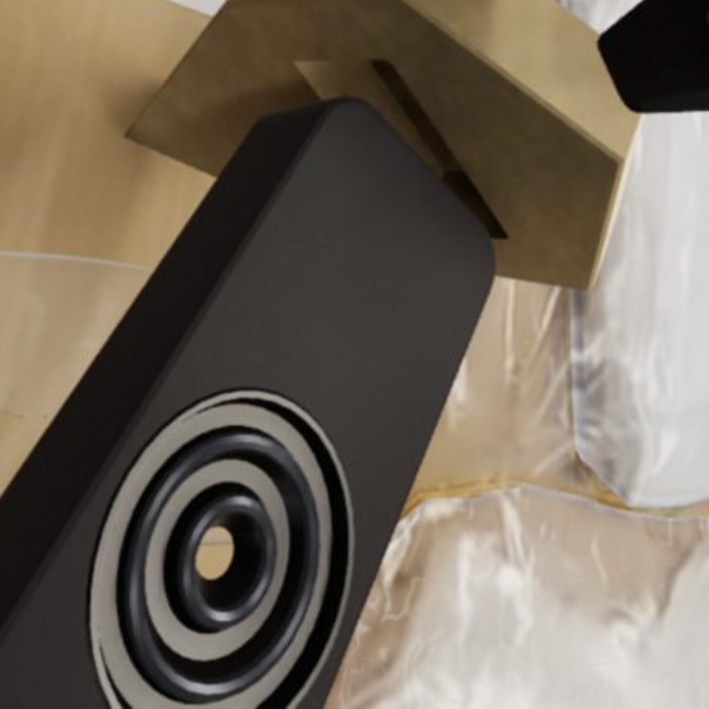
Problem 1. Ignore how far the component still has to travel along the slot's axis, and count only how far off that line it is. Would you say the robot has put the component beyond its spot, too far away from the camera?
No
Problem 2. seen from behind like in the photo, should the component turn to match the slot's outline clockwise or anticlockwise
clockwise
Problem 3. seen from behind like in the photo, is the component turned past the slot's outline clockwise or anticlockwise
anticlockwise
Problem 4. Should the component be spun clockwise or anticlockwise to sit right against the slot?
clockwise
